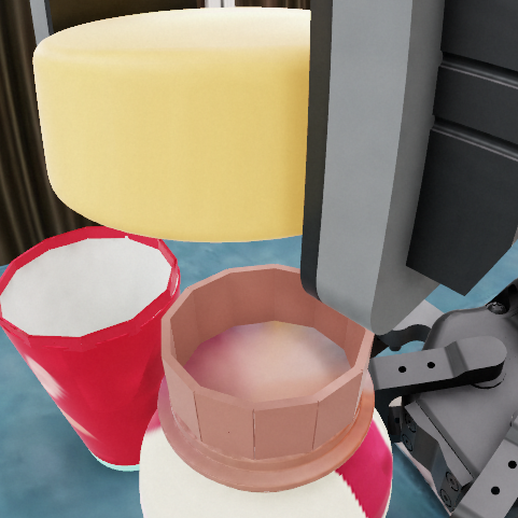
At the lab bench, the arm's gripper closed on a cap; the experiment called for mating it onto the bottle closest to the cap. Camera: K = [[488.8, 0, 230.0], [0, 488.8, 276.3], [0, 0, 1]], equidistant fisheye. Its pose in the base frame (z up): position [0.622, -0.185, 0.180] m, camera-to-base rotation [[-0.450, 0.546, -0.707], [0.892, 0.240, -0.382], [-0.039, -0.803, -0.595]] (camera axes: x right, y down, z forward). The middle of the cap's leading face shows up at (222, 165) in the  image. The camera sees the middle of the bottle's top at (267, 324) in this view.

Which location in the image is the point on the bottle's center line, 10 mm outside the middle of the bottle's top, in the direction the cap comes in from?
(267, 271)
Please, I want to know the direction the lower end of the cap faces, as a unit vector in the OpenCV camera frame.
[0.00, 0.82, 0.57]
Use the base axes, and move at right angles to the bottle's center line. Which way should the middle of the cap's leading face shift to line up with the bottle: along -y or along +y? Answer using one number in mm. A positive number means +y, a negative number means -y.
2.5
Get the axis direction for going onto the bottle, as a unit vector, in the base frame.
[0.00, 0.00, -1.00]
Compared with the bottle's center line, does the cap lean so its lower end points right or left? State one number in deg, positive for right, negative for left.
-2.2
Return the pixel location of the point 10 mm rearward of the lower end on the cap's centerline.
(221, 77)
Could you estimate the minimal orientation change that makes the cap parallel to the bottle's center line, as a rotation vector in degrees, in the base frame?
[1, 2, 0]
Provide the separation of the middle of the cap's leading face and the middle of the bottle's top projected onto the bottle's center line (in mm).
28.7
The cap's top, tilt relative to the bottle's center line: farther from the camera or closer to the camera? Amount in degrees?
1.6 degrees farther
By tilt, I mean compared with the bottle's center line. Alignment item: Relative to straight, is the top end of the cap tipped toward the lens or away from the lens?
The top end is tipped 1.6° away from the lens.
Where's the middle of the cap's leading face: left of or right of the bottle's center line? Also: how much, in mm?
5.3 mm left
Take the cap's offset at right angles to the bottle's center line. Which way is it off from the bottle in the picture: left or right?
Left
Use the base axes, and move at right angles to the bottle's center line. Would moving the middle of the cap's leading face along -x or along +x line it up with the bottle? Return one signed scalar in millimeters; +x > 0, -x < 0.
-7.1
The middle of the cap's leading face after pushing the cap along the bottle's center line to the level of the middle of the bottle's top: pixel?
(231, 349)
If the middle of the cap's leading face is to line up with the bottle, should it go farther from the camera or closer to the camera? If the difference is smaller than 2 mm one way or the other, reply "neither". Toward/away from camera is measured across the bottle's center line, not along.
Farther
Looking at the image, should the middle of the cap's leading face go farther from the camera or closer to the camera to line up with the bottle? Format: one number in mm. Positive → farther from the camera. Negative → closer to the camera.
5.4
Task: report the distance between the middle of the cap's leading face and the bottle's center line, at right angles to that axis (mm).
7.6
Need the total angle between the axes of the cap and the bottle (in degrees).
2.7
